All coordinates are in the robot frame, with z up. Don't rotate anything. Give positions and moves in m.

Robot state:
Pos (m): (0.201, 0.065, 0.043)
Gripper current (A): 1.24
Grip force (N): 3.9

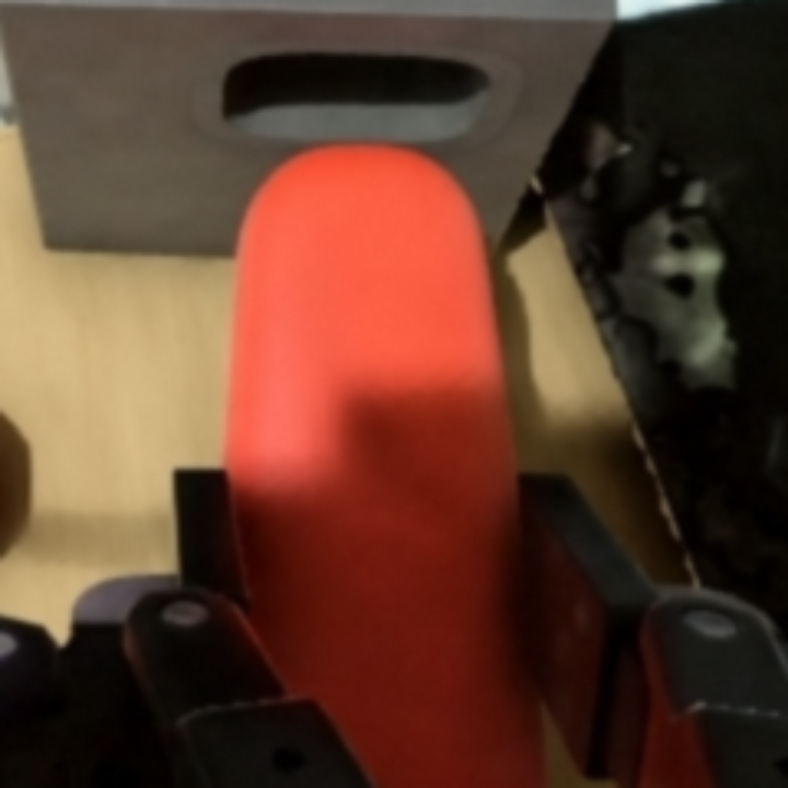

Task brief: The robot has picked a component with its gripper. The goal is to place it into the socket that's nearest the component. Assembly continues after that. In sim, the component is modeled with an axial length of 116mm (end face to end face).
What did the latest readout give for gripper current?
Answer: 1.24 A
